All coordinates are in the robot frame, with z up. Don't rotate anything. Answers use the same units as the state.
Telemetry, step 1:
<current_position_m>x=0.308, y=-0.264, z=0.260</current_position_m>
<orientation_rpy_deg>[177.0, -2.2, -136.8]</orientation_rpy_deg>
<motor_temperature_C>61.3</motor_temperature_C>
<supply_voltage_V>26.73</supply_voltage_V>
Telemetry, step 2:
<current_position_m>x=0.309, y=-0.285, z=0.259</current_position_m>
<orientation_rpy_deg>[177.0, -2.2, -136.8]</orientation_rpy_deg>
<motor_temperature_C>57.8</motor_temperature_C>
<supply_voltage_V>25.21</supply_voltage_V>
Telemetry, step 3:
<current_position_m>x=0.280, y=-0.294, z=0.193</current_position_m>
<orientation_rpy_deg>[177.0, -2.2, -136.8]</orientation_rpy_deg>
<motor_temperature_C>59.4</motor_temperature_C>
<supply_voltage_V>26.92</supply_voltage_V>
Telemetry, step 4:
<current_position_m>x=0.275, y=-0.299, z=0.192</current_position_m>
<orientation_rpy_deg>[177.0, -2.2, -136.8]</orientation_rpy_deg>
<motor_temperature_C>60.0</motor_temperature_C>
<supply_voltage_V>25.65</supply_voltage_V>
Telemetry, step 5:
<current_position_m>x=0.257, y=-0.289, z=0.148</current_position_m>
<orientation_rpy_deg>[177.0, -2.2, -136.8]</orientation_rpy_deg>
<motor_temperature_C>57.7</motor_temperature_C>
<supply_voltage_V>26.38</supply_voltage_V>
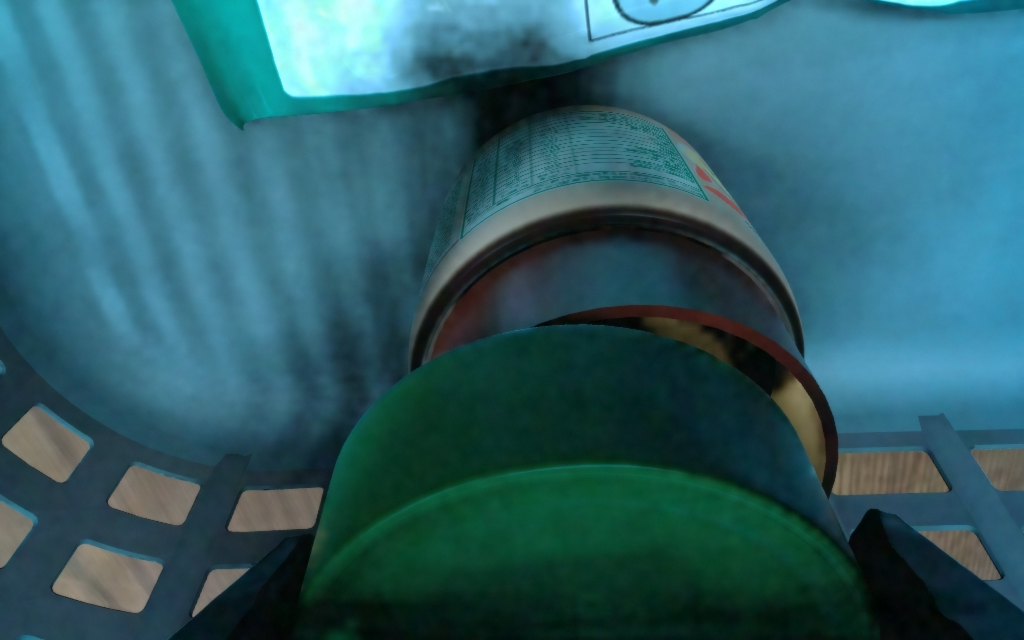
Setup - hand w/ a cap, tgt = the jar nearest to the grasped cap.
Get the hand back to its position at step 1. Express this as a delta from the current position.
x=0.051, y=0.025, z=0.112
